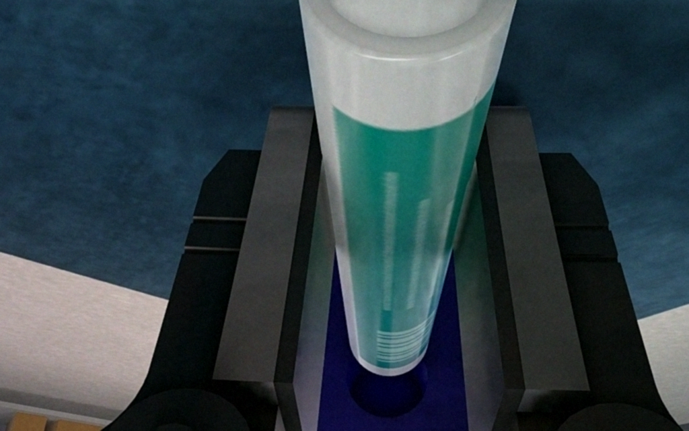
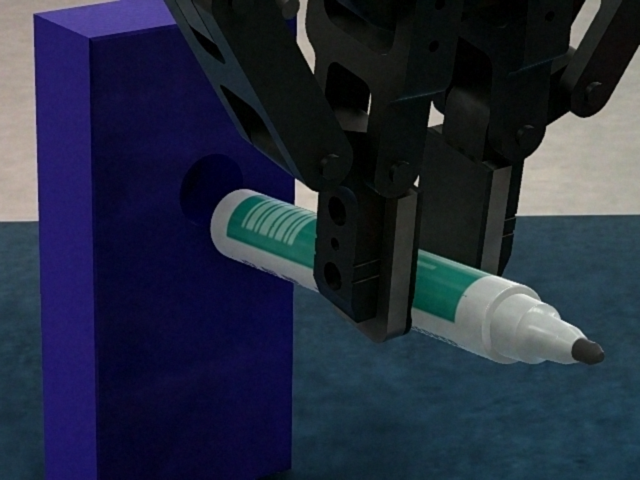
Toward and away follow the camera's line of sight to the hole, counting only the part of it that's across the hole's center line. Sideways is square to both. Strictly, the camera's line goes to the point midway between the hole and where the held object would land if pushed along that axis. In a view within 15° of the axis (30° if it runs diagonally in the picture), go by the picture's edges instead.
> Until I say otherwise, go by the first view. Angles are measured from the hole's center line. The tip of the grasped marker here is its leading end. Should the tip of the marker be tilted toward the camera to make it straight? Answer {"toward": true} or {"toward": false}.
{"toward": true}

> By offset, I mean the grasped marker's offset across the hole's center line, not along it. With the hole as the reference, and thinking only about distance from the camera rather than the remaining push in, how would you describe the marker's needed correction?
Closer to the camera

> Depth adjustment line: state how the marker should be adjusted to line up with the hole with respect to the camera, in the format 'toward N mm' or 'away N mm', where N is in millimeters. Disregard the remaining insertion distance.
toward 4.9 mm
